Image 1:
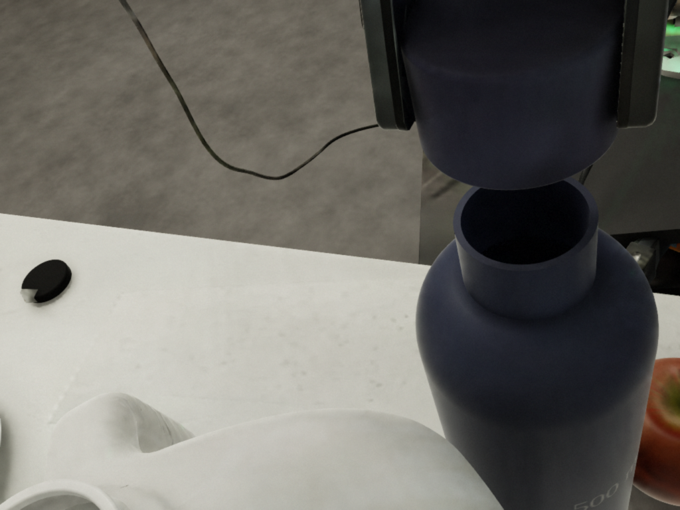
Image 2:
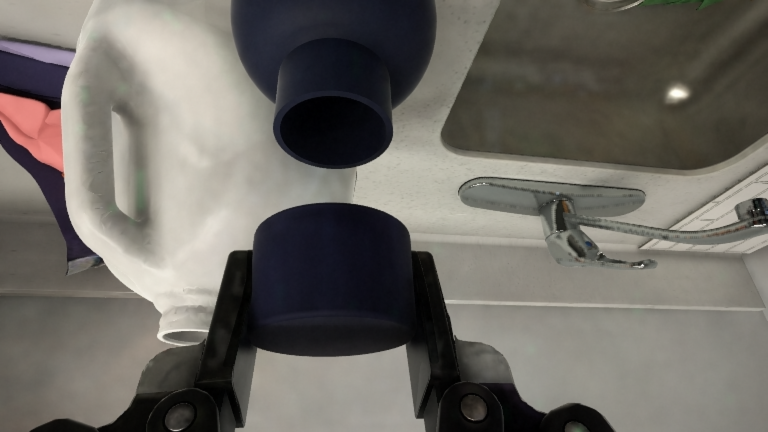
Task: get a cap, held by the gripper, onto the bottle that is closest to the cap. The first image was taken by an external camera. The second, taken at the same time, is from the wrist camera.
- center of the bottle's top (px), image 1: (523, 216)
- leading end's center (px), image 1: (516, 123)
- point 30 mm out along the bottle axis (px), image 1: (517, 126)
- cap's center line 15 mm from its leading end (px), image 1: (512, 65)
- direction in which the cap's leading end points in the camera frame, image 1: [0.25, 0.63, 0.73]
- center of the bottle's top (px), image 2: (333, 134)
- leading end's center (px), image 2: (333, 239)
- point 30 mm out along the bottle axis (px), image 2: (332, 219)
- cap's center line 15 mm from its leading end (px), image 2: (333, 291)
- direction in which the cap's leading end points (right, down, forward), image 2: [-0.05, -0.87, 0.48]
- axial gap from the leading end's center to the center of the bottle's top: 34 mm
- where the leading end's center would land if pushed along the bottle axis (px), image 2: (335, 142)
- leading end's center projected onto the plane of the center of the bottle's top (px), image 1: (523, 227)
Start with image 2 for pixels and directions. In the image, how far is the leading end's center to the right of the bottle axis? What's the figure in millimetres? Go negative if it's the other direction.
+1
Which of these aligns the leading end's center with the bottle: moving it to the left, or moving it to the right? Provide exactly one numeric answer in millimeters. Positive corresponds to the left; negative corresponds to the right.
+1
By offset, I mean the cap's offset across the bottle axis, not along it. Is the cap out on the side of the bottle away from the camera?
Yes
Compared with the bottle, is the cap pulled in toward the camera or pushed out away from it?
Pushed out
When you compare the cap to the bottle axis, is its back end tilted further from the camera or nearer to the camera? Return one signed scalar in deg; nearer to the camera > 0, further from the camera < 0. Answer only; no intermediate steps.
0
